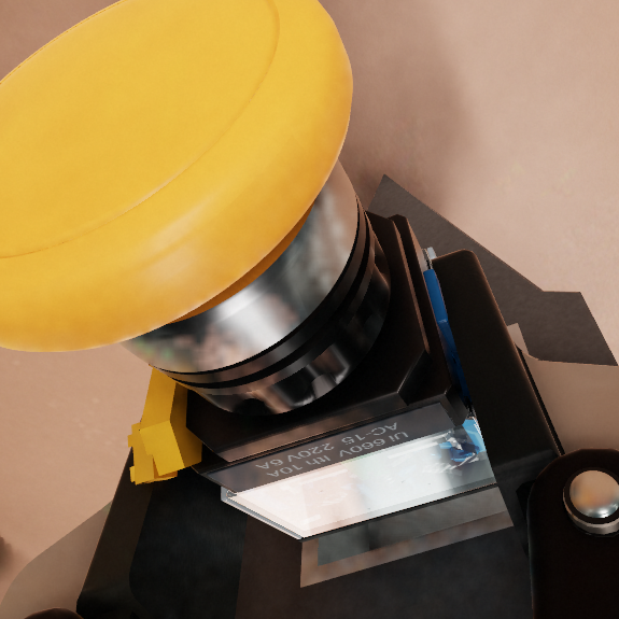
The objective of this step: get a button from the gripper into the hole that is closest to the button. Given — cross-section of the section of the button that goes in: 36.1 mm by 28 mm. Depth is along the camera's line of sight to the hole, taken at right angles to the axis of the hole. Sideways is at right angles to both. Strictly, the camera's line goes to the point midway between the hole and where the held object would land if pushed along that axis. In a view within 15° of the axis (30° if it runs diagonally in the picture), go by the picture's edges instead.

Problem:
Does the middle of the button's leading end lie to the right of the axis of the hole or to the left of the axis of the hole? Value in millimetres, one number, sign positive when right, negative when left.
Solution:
-2.6
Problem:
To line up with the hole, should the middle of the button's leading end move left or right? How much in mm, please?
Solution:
2.6 mm right
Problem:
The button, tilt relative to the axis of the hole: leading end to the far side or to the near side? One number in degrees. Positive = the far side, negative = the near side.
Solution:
15.4
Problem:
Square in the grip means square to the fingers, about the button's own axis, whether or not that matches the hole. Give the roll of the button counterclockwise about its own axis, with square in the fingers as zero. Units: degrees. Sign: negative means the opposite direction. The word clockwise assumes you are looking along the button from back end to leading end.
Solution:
-1.1
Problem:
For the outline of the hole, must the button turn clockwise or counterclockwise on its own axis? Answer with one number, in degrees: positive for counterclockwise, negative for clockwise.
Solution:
-0.9
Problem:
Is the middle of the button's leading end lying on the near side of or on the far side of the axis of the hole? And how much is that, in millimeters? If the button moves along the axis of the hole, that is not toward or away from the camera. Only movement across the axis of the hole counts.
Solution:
0.0 mm
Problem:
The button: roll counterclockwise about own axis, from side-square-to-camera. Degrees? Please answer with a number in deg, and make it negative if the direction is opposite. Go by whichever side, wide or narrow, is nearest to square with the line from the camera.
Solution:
-29.1
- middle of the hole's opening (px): (420, 441)
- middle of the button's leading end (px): (391, 427)
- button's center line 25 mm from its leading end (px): (338, 366)
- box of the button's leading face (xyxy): [290, 326, 518, 542]
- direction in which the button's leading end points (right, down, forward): [0.33, 0.61, 0.72]
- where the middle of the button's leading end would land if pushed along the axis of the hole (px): (408, 450)
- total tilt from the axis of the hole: 15.5 degrees
